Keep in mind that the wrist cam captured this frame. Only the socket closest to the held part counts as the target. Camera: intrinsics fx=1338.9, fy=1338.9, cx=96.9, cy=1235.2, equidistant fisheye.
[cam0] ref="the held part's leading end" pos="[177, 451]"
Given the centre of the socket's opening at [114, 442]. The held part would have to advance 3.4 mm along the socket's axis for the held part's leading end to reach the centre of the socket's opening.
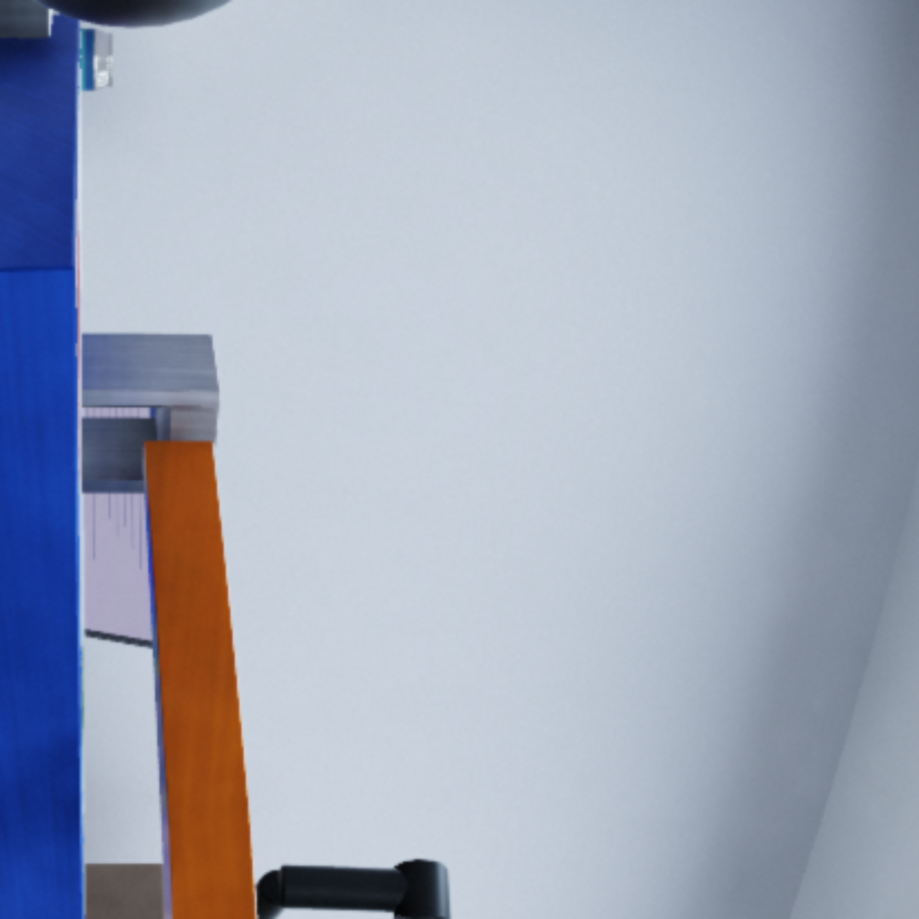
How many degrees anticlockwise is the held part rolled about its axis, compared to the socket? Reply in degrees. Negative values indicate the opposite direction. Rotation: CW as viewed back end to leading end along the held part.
0
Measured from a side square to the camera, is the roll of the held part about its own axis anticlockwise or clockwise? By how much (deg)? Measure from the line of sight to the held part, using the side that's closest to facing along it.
5° clockwise
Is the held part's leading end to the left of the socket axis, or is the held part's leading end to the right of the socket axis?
right
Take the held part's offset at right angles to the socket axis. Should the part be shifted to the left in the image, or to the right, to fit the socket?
It should be shifted to the left.
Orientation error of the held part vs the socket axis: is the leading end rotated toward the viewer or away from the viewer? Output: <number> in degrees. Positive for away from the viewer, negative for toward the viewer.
-16
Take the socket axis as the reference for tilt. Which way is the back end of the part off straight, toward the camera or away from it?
Away from the camera, by 16°.
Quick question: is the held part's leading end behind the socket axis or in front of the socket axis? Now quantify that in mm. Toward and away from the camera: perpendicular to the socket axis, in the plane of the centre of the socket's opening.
0.6 mm in front
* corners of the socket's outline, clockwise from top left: [65, 409], [164, 410], [161, 474], [66, 474]
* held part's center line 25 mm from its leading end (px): [189, 626]
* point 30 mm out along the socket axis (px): [118, 601]
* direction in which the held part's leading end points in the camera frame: [-0.03, -1.00, 0.09]
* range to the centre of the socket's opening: 16.8 cm
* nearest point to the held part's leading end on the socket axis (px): [114, 458]
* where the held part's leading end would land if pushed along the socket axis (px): [176, 436]
